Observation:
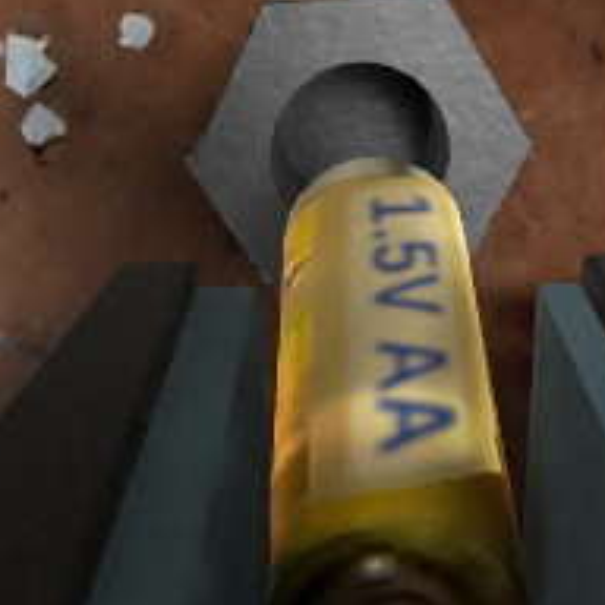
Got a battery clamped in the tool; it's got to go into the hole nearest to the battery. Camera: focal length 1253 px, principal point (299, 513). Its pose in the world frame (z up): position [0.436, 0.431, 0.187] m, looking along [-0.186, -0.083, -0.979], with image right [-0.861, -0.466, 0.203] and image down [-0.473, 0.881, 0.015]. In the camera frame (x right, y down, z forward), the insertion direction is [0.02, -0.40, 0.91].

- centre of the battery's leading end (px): (373, 237)
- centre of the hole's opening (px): (360, 157)
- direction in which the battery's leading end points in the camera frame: [0.02, -0.64, 0.77]
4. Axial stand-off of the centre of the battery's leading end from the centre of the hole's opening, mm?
Can't tell exactly when looking along the axis: roughly 30 to 45 mm. A look from the side would settle it.
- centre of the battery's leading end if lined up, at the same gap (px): (368, 217)
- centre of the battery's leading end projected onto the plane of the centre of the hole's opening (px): (364, 173)
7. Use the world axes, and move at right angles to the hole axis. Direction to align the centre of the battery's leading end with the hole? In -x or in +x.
+x
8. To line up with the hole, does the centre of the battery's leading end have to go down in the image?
no
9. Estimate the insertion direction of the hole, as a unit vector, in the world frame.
[0.00, -0.44, -0.90]
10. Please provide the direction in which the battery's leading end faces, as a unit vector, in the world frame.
[0.14, -0.63, -0.76]
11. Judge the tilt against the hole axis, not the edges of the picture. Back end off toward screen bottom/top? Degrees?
Toward screen bottom, 16°
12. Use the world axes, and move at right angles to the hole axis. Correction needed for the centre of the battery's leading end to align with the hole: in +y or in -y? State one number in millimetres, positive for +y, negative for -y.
-1.1
